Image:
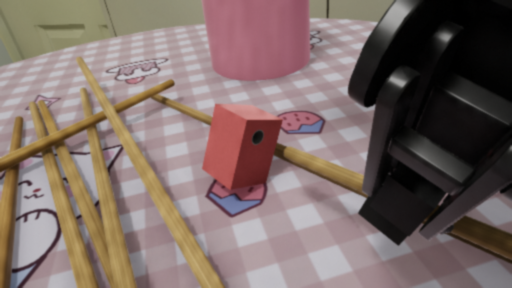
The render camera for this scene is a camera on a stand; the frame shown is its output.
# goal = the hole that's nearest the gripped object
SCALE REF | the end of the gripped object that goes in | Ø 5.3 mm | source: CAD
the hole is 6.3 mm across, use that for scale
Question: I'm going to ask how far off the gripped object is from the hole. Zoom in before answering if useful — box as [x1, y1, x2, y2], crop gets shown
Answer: [230, 90, 350, 210]
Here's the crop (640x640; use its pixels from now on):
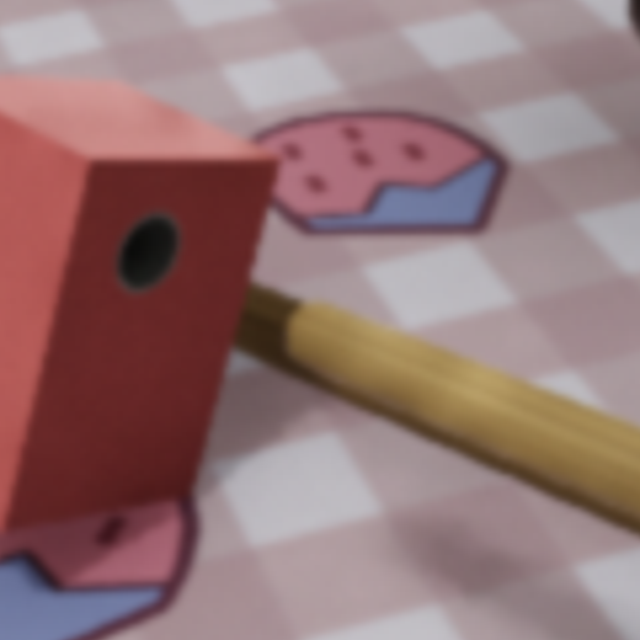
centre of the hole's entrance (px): (148, 252)
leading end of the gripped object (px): (301, 328)
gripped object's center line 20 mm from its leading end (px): (511, 416)
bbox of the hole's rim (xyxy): [119, 216, 176, 288]
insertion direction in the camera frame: [-0.66, -0.37, 0.65]
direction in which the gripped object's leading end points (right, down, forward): [-0.67, -0.29, 0.68]
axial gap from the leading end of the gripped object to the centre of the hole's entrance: 17.2 mm
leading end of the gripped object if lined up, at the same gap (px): (297, 334)
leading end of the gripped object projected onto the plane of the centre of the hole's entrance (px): (152, 247)
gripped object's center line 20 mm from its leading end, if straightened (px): (507, 439)

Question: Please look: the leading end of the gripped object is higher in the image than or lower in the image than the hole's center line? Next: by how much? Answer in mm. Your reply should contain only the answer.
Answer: higher, 0.5 mm

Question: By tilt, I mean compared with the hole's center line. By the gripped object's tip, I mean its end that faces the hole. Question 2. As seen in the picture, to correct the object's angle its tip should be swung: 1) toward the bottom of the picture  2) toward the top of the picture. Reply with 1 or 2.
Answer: 2

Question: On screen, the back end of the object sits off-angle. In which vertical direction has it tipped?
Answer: Up
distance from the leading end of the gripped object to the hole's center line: 0.5 mm
